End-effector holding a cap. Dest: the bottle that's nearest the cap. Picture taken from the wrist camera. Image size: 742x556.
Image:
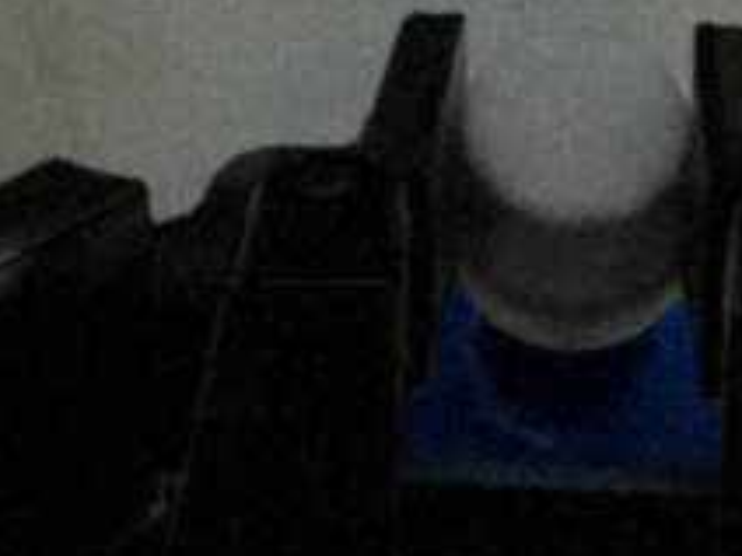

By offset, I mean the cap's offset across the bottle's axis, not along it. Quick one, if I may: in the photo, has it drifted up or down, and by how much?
Up, 10.2 mm
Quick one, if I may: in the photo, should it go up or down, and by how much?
Down, 10.2 mm
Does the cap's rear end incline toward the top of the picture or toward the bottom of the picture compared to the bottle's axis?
Up
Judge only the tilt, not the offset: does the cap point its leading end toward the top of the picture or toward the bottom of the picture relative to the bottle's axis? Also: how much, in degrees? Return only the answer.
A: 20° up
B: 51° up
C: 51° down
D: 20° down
D
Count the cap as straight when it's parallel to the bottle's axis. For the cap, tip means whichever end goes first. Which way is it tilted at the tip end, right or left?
right
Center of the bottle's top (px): (565, 344)
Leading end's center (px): (571, 233)
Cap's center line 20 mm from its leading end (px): (575, 135)
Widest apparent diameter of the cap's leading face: 247 px
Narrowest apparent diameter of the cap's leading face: 225 px
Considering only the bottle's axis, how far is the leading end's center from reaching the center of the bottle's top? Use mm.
Hard to tell from nearly end-on: probably 0 to 15 mm. A look from the side would help.
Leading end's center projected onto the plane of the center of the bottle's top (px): (555, 247)
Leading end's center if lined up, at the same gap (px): (582, 336)
